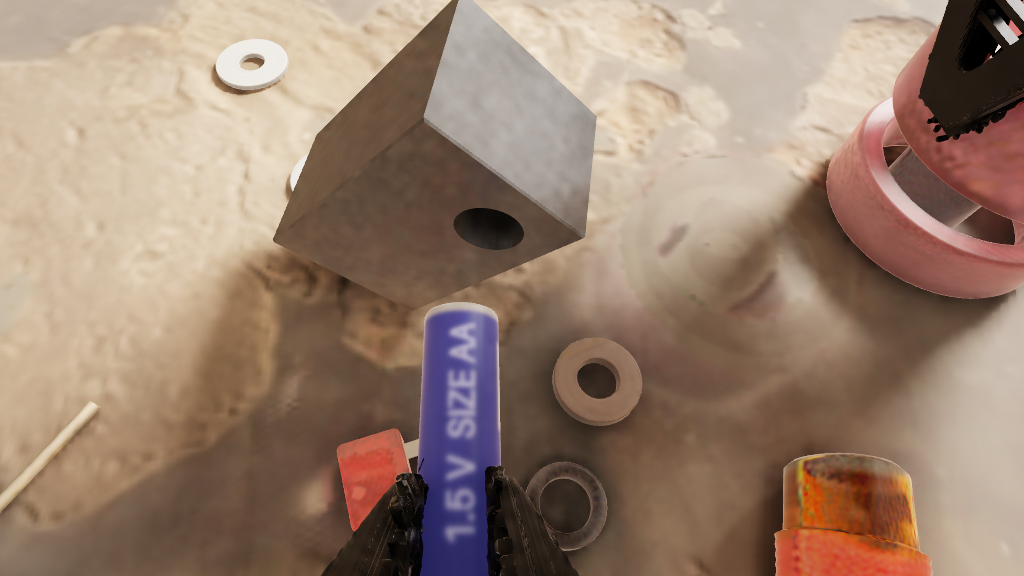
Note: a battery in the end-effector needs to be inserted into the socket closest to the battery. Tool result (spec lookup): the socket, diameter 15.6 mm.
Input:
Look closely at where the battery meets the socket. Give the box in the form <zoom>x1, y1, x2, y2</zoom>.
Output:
<zoom>170, 66, 680, 576</zoom>
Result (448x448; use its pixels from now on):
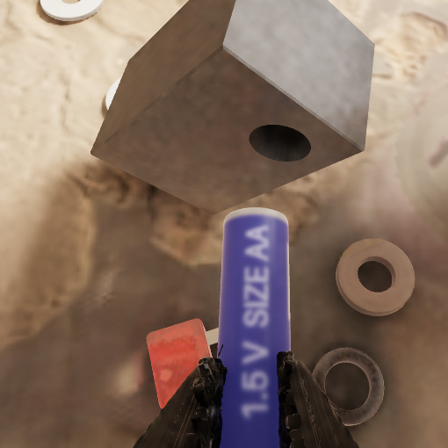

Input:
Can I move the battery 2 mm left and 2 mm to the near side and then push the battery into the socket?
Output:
No. That move goes the wrong way. Tilt the battery's rear end 10° left, pivoting on its leading end. Shift the battery 2 mm right and 2 mm to the near side. Then guide it straight in.

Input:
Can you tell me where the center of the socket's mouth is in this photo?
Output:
[279, 144]

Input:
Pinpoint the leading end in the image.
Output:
[256, 214]

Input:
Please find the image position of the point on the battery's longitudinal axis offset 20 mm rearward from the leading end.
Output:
[255, 298]

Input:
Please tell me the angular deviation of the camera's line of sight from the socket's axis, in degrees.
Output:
56°

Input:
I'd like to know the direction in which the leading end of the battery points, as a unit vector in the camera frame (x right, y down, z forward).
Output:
[-0.03, -0.88, 0.47]

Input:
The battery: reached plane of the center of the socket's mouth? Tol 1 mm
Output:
no

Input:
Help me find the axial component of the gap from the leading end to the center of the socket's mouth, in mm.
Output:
19 mm

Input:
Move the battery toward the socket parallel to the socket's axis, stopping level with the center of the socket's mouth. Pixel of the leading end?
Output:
[270, 146]

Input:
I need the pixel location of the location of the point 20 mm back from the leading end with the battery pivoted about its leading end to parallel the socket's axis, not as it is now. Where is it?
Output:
[239, 296]
